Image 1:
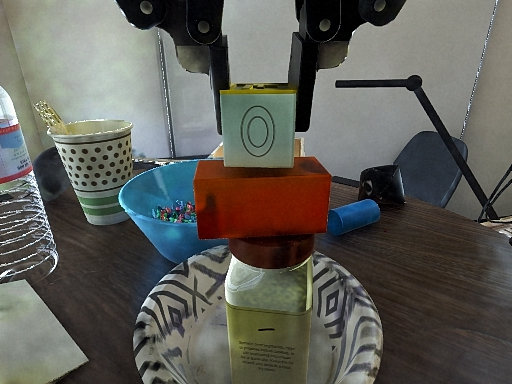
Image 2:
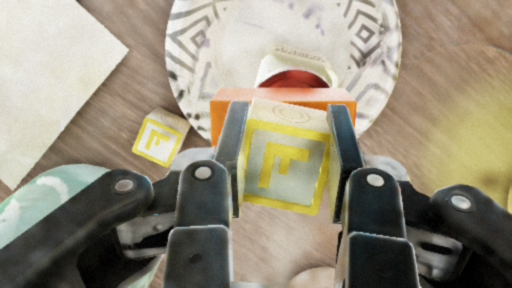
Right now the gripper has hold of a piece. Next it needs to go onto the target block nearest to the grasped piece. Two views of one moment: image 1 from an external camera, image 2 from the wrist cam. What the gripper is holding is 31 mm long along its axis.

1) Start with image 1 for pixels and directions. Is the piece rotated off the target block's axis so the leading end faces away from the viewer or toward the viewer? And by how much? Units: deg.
1° away

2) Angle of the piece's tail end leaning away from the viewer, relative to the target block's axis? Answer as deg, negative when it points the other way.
-1

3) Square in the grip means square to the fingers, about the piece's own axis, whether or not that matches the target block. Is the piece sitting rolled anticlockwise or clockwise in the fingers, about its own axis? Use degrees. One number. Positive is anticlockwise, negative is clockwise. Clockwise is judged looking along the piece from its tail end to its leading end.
-10

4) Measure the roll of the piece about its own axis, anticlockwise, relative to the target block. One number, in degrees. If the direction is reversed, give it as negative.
-11

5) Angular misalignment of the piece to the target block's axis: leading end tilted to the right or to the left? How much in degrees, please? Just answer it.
1° right

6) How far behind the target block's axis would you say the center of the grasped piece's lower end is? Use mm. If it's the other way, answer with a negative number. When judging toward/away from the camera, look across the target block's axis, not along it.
+0.2
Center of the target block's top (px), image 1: [260, 166]
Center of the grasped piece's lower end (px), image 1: [260, 157]
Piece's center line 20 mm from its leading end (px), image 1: [260, 112]
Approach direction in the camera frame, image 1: [0.01, 0.92, 0.39]
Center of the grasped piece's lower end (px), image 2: [282, 138]
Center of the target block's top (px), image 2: [281, 135]
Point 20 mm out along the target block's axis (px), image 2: [282, 152]
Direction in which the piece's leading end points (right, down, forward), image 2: [0.06, -0.34, 0.94]
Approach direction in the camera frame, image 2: [0.05, -0.33, 0.94]
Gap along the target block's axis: 4.4 mm
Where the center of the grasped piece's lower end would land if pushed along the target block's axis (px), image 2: [282, 134]
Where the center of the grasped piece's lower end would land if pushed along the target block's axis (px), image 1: [260, 166]

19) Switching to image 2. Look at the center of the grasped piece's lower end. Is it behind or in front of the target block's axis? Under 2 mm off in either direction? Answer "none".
none
